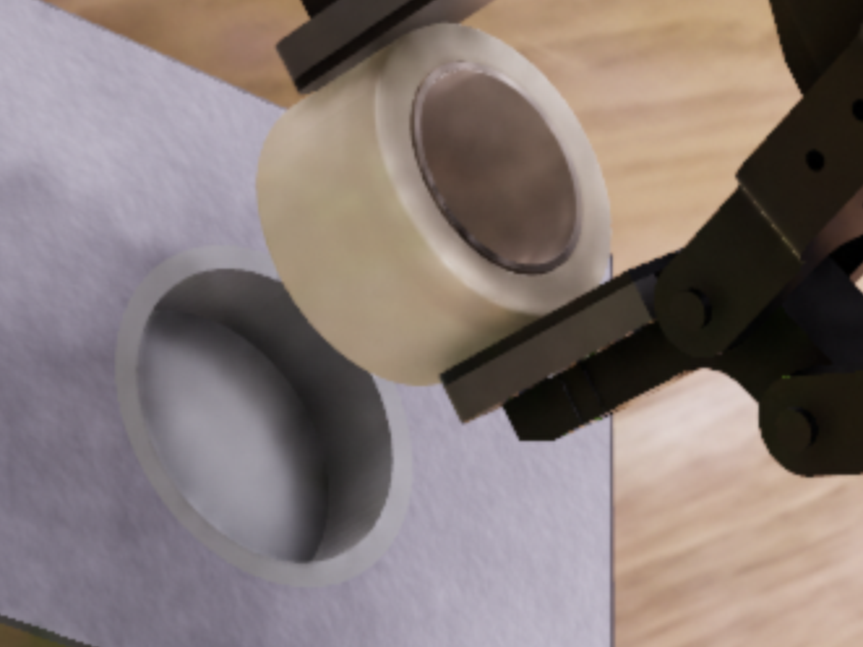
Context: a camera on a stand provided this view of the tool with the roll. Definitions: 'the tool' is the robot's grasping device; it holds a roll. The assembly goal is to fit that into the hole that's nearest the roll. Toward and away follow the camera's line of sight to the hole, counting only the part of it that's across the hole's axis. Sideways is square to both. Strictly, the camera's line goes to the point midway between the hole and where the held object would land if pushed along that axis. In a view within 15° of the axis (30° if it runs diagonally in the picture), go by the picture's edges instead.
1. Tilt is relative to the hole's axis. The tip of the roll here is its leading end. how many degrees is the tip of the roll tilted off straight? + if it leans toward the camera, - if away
+4°

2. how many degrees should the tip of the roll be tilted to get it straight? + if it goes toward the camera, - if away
-4°

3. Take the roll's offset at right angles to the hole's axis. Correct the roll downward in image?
Yes

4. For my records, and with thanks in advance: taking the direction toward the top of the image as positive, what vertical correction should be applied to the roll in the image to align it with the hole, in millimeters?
-11.0 mm
